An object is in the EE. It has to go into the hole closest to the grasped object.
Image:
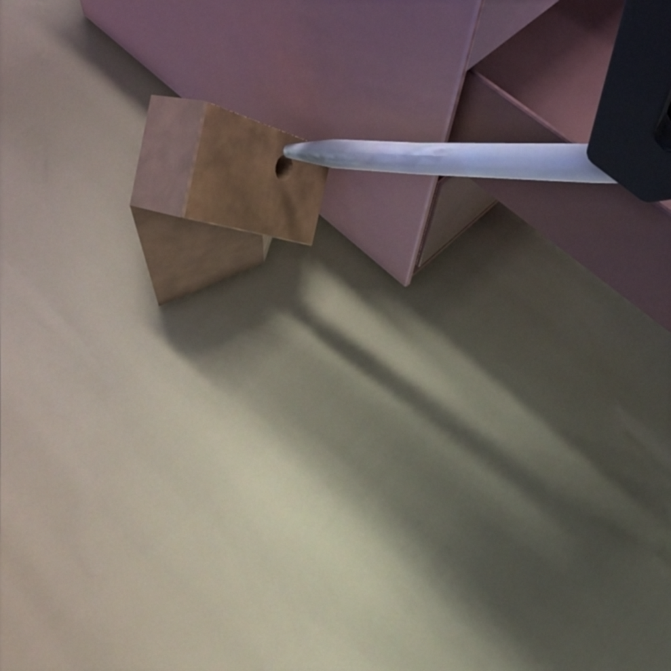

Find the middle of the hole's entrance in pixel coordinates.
[284, 167]

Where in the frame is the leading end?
[287, 151]

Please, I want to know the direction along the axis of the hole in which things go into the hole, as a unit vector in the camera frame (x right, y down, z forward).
[-0.78, -0.25, 0.58]

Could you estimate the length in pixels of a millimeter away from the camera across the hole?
2.5

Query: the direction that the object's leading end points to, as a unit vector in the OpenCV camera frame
[-0.75, -0.17, 0.64]

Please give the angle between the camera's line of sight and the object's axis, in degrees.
45 degrees

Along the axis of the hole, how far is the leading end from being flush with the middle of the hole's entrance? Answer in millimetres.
6.6 mm

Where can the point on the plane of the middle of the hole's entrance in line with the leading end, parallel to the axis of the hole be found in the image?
[268, 148]

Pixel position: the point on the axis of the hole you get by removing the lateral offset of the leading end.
[303, 171]

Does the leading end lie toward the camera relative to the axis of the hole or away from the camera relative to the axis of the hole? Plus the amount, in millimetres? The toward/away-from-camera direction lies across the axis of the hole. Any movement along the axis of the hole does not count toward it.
toward, 6.9 mm

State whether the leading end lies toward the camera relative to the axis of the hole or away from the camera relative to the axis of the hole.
toward

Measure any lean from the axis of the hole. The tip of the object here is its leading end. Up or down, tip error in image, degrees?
Down 4°

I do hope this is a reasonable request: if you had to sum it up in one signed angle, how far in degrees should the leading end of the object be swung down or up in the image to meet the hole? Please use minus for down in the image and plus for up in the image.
+4°

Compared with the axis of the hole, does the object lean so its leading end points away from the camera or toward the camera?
away

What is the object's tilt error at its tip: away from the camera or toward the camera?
The tip is off by 4° away from the camera.

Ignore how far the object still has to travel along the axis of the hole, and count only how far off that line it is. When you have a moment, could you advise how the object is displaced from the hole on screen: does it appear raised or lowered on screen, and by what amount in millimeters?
Raised, 4.3 mm

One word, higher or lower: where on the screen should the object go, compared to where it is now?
lower
